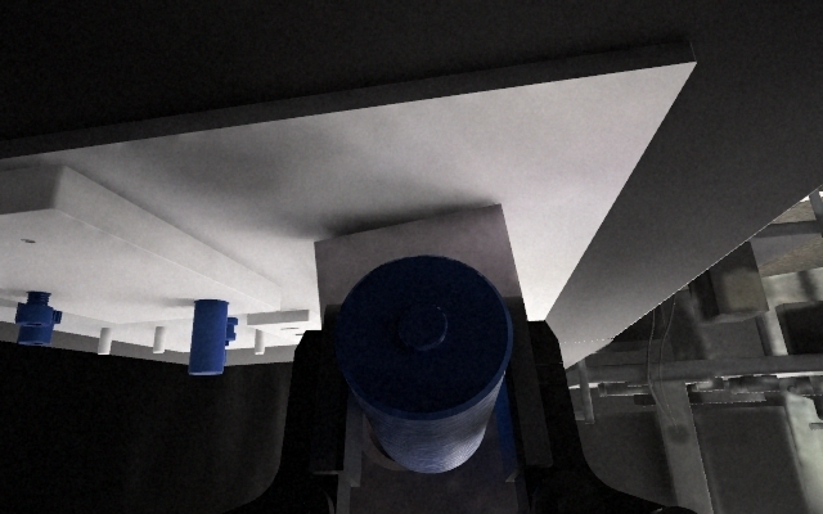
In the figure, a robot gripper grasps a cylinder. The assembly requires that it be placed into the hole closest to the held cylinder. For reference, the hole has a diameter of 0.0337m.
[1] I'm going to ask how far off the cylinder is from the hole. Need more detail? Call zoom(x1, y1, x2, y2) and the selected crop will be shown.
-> zoom(270, 184, 600, 514)
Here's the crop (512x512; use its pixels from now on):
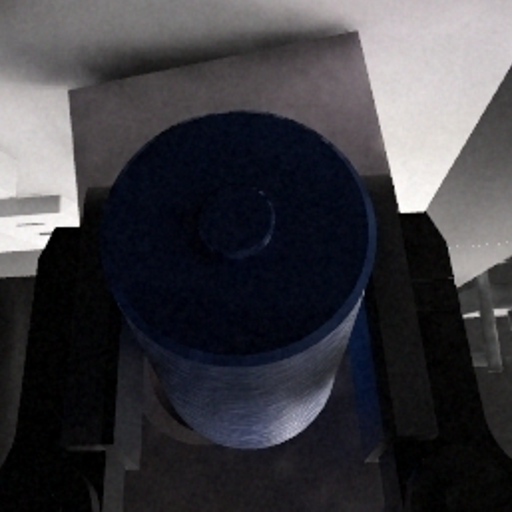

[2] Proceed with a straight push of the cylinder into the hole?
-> No. Tilt the cylinder's rear end 6° left and 15° toward the bottom of the picture, pivoting on its leading end. Shift the cylinder 13 mm left and 2 mm toward the bottom of the picture. Then push it straight in.

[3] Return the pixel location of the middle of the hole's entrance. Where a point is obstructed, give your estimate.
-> (202, 360)

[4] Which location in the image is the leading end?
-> (247, 354)

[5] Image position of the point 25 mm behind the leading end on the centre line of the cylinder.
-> (244, 313)

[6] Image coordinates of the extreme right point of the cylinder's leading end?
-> (336, 356)

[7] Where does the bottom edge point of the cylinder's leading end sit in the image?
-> (248, 449)

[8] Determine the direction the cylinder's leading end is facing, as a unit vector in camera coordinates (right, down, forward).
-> [0.05, 0.54, 0.84]

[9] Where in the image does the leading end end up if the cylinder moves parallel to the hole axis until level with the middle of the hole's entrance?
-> (260, 352)

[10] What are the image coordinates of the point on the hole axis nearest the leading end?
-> (181, 362)
